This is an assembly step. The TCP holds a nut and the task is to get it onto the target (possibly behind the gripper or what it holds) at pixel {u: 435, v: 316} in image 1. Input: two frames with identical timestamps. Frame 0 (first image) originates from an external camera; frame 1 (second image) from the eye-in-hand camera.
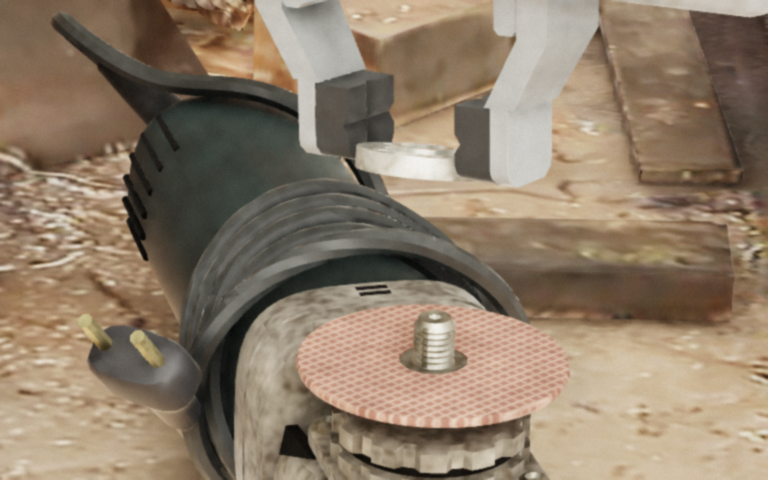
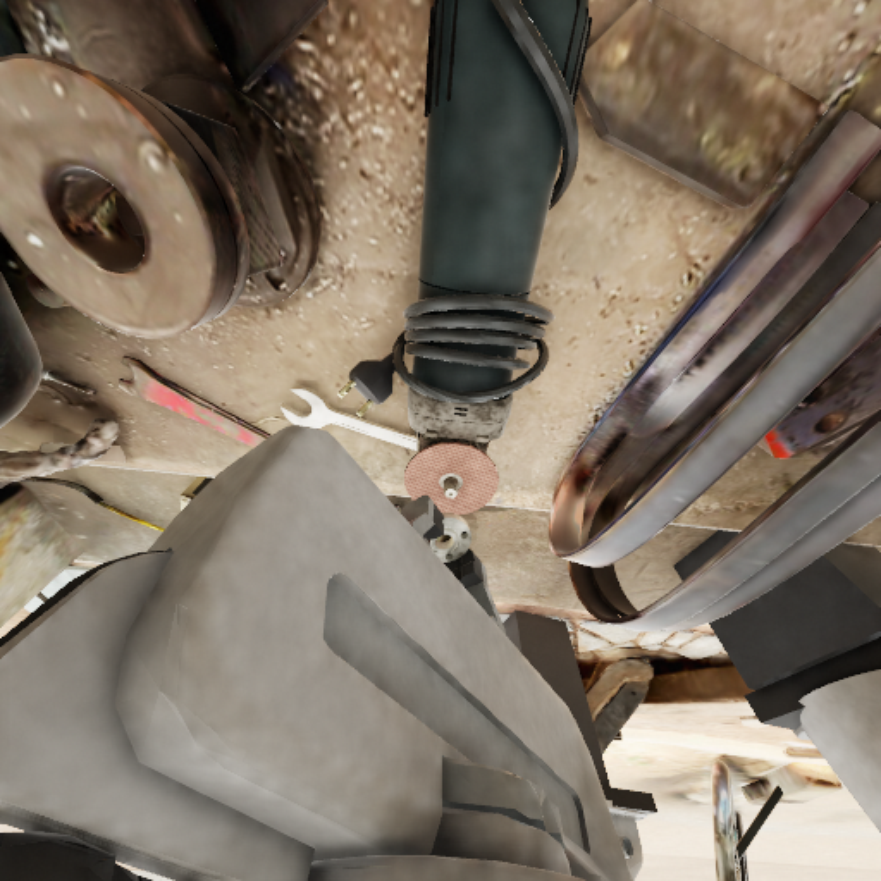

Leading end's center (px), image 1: [420, 172]
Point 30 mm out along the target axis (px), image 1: [440, 196]
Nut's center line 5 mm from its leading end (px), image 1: [422, 150]
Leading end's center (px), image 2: [443, 535]
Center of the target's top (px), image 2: [451, 493]
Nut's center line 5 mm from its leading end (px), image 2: [444, 540]
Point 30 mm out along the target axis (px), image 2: [450, 530]
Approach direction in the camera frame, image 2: [0.04, -0.56, 0.83]
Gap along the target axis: 35.5 mm
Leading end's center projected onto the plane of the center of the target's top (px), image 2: [444, 490]
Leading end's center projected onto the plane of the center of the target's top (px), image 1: [415, 315]

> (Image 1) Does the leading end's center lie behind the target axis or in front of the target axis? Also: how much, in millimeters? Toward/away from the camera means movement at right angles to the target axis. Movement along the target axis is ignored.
0.6 mm behind

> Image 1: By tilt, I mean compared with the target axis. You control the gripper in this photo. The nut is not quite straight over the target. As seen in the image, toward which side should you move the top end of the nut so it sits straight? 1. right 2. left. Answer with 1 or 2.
2

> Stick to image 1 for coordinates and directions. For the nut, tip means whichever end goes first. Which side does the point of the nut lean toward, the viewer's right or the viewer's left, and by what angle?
The viewer's left, 3.1°

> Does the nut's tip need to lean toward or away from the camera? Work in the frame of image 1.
It needs to lean away from the camera.

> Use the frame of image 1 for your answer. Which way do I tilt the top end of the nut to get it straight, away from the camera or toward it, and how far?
Toward the camera, 15.2 degrees

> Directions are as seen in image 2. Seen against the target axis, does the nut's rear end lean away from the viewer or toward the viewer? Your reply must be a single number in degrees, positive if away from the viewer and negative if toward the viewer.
-13.0

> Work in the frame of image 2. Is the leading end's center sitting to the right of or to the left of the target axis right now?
Left
